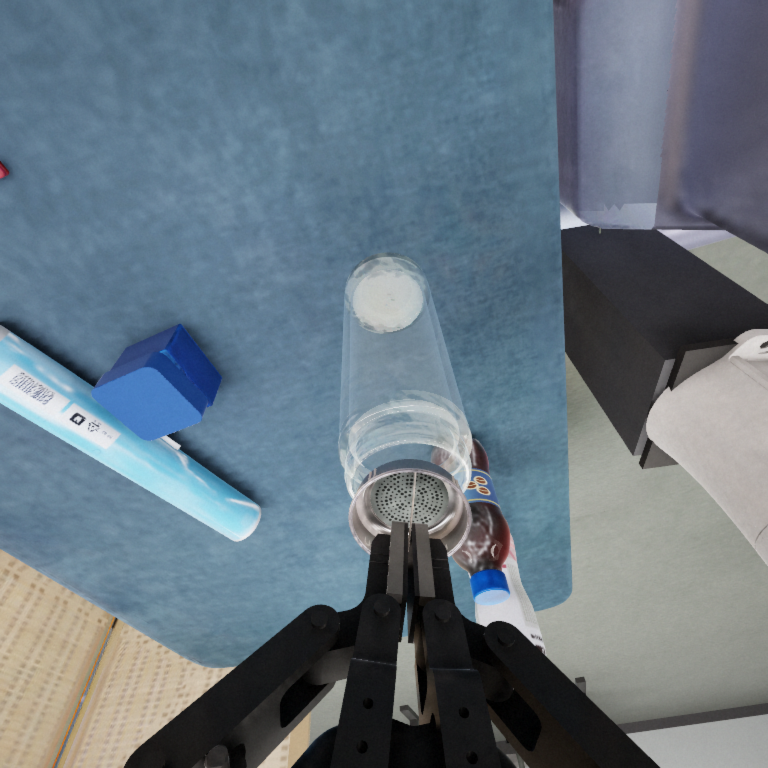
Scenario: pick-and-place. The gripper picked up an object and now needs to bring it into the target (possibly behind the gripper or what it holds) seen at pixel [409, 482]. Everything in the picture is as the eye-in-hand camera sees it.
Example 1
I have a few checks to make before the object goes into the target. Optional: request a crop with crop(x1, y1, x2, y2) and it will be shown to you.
crop(290, 380, 510, 600)
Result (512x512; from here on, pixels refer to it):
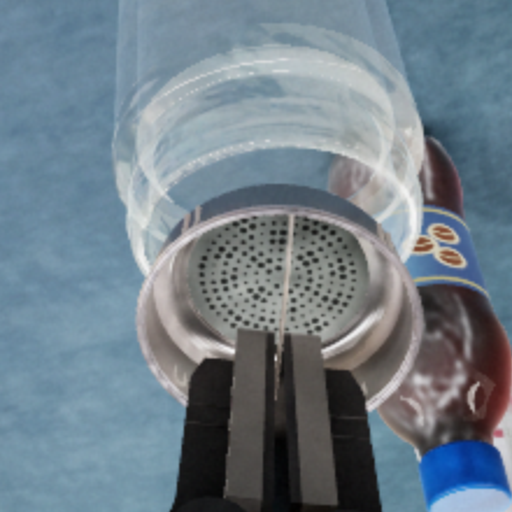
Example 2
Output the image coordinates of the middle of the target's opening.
[277, 238]
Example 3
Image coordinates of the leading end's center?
[277, 276]
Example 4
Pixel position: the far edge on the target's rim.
[286, 313]
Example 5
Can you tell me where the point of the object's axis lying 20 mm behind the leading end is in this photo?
[279, 348]
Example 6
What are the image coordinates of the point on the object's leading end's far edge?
[286, 364]
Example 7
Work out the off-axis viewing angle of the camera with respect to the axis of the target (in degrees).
53 degrees
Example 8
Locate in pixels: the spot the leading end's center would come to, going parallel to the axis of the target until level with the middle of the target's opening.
[272, 238]
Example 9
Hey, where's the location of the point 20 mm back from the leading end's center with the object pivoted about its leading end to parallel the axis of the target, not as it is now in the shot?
[288, 370]
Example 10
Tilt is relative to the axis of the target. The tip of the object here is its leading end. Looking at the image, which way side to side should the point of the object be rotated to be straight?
Left
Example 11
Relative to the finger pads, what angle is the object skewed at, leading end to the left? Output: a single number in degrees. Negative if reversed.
0
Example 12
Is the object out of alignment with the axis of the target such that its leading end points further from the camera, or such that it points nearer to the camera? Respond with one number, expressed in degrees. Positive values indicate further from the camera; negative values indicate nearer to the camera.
+17
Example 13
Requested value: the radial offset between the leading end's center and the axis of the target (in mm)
0.9 mm
